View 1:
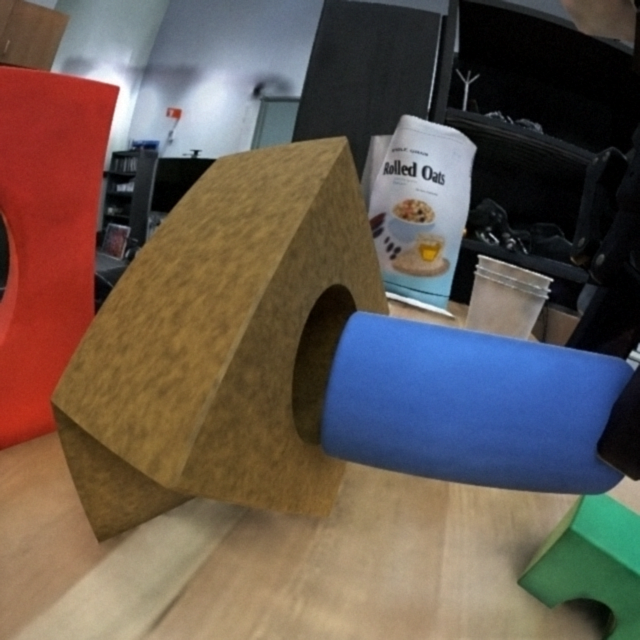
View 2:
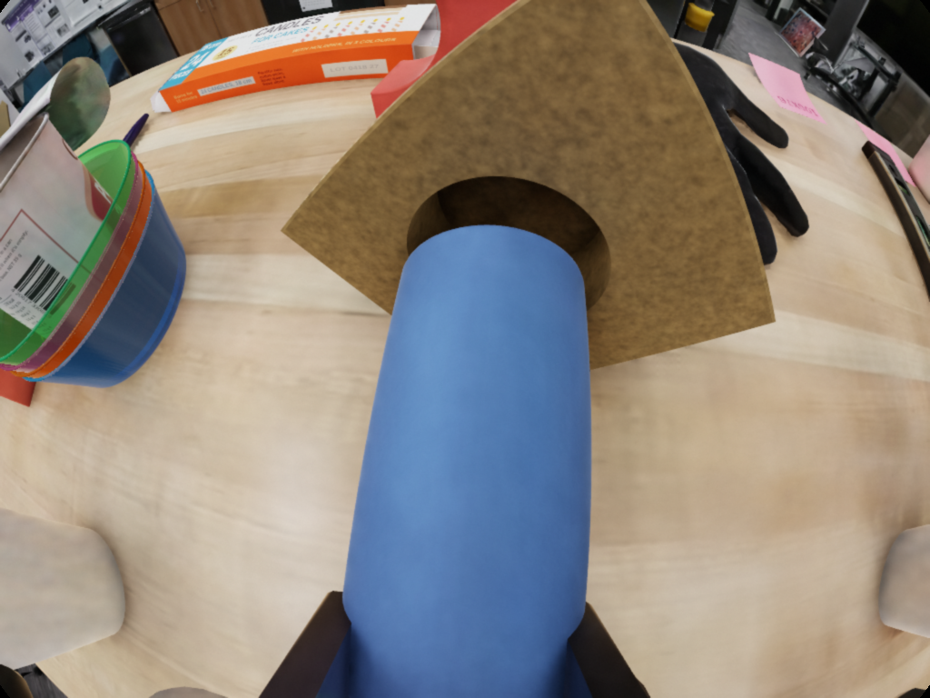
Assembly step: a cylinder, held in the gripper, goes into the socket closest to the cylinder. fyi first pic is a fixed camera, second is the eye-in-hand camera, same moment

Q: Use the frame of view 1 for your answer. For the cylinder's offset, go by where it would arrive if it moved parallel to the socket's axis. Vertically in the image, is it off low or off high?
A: Low

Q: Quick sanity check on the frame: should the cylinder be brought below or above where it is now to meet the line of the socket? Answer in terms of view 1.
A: Above

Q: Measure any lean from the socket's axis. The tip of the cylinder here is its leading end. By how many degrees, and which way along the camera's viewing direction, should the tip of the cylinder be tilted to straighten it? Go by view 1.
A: 8.7° away from the camera
